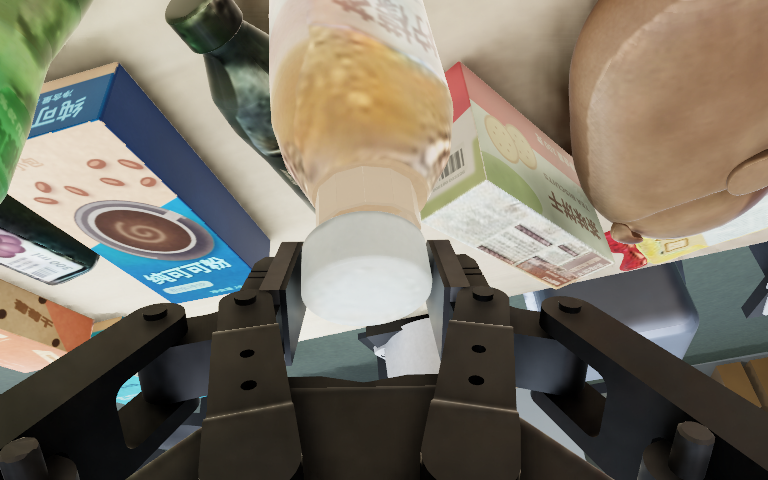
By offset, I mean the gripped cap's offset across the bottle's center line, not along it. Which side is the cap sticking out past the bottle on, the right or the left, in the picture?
left
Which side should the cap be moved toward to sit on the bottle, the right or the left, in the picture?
right
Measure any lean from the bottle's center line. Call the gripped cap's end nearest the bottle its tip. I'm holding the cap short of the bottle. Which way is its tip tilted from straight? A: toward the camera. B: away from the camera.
B
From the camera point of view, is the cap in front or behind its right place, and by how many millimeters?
Behind, 2.1 mm
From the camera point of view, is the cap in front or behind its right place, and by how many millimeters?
Behind, 2.1 mm
